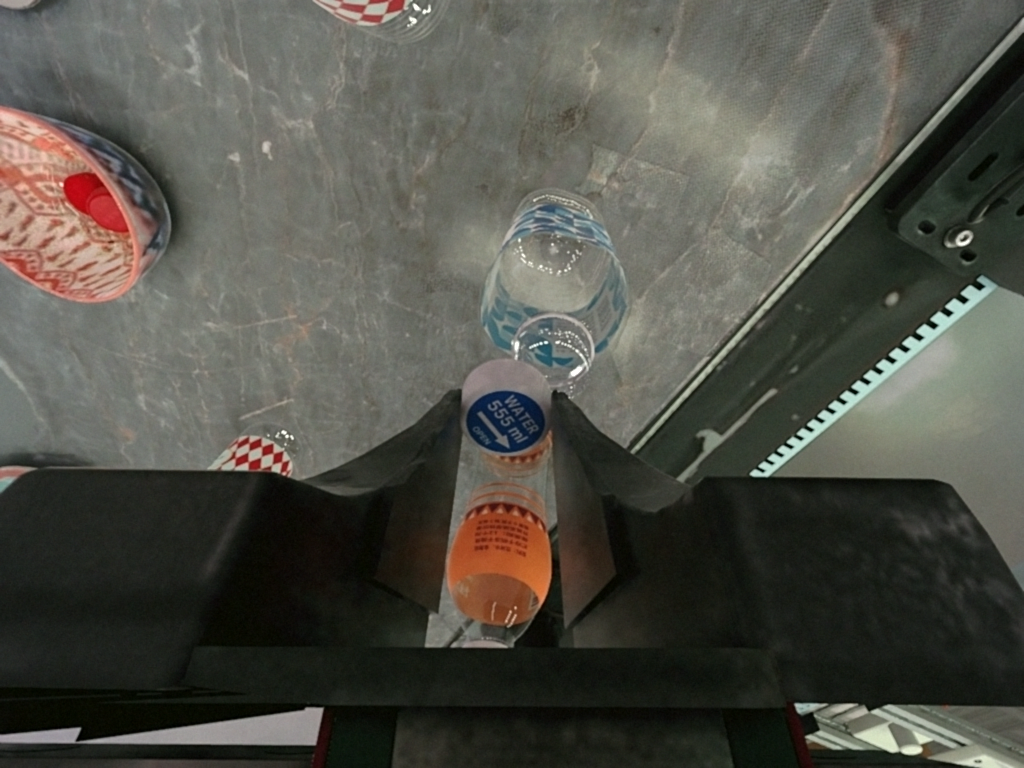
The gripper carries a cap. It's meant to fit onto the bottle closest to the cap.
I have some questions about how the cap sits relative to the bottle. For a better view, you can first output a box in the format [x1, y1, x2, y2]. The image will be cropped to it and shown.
[390, 270, 650, 530]
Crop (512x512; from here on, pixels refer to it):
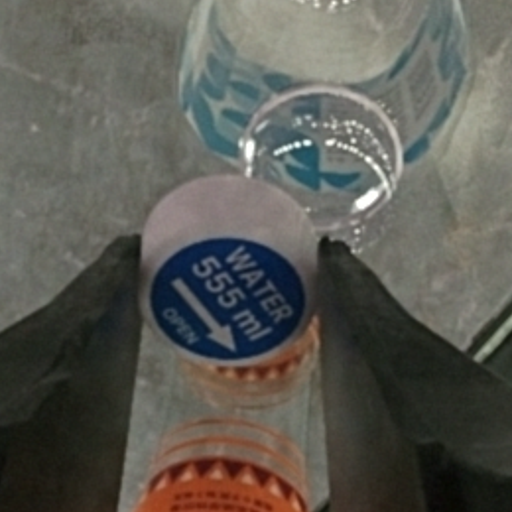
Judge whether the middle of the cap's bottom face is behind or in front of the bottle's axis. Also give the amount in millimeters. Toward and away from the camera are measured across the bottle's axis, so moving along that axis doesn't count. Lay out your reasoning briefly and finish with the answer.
Leading end at x=229, y=249, bottle at x=319, y=201
Gap along the axis ≈ 2.3 mm
Pushed straight on, it lands at x=230, y=242
Its miss has a component of 49.7 px away from the viewer
Scale that way ≈ 4.9 px/mm
Offset = 49.7 / 4.9 = 10.1 mm
=> behind, 10.1 mm
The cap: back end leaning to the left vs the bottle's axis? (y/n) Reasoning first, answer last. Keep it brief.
Leading end at x=229, y=249
10 mm back along its center line: x=228, y=284
If it were straight, that would be at x=223, y=283
The difference has a component of 5.1 px to the right
At about 6.09 px/mm, that's 5.1 / 6.09 = 0.8 mm
Its back end leans asin(0.8 / 10) = 5° that way, so its leading end points to the left
=> no
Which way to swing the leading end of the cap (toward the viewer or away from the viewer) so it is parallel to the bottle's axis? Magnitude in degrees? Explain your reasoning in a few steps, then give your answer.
Leading end at x=229, y=249
10 mm back along its center line: x=228, y=284
If it were straight, that would be at x=223, y=283
The difference has a component of 0.3 px away from the viewer
At about 4.91 px/mm, that's 0.3 / 4.91 = 0.1 mm
Its back end leans asin(0.1 / 10) = 1° that way, so its leading end points toward the viewer
=> away, 1 degree
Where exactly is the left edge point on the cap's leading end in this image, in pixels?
x=142, y=244
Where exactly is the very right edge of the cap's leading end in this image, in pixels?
x=315, y=254
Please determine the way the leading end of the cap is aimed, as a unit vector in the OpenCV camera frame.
[0.01, -0.54, 0.84]
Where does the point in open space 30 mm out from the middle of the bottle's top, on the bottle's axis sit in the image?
x=317, y=310
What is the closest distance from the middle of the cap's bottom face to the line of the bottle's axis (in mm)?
17.7 mm
